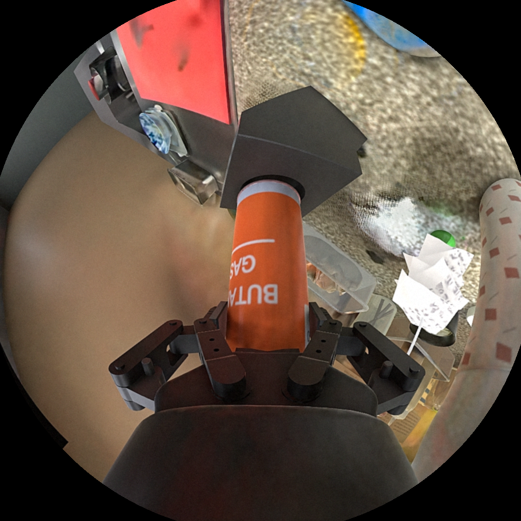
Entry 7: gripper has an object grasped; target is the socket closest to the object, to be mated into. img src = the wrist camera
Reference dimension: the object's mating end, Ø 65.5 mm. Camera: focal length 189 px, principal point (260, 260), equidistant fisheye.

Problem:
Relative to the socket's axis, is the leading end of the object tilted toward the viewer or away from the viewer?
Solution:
away

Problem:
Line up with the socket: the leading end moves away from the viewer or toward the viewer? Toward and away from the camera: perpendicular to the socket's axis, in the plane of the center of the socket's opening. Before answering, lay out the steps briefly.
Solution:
Leading end at (268, 202), socket at (272, 193)
Gap along the axis ≈ 7.6 mm
Pushed straight in, it lands at (268, 195)
Its miss has a component of 2.4 px away from the viewer
Scale that way ≈ 0.48 px/mm
Offset = 2.4 / 0.48 = 5.0 mm
Answer: toward

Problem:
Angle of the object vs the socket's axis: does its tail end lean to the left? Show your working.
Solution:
Leading end at (268, 202)
50 mm back along its center line: (268, 243)
If it were straight, that would be at (267, 248)
The difference has a component of 1.4 px to the right
At about 1.08 px/mm, that's 1.4 / 1.08 = 1.3 mm
Its tail end leans asin(1.3 / 50) = 1° that way, so its leading end points to the left
Answer: no

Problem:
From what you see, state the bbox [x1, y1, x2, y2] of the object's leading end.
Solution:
[237, 178, 299, 220]

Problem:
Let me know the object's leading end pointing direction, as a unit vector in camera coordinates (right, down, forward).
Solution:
[0.02, -0.91, 0.41]

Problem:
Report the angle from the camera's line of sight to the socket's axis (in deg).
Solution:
59°
